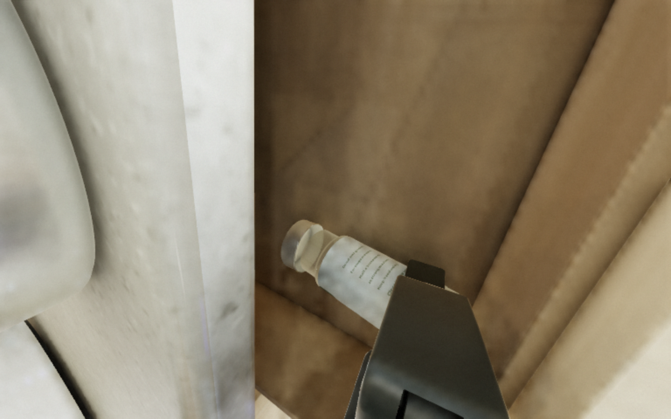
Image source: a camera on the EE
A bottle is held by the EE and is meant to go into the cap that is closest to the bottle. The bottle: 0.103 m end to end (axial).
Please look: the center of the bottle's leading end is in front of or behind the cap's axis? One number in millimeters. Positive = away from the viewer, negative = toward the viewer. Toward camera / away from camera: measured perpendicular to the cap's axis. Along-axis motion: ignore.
5.3
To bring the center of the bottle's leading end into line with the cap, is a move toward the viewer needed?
yes
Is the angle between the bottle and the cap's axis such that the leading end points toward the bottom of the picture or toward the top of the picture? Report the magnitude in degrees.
up, 7°
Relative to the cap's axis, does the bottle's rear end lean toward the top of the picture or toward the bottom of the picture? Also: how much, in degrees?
down, 7°
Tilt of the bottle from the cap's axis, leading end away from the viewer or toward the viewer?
away
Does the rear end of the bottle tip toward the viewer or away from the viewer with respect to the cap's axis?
toward
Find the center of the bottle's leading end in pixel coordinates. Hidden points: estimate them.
(317, 250)
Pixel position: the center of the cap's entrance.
(310, 248)
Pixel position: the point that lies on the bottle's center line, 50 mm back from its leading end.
(370, 282)
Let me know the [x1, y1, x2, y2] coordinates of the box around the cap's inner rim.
[294, 224, 323, 272]
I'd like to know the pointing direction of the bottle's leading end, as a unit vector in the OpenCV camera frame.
[-0.77, -0.35, 0.53]
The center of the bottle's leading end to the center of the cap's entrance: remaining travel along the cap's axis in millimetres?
3.9 mm
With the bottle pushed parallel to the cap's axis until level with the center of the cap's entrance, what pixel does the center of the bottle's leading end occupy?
(313, 248)
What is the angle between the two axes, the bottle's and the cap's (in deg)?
10°
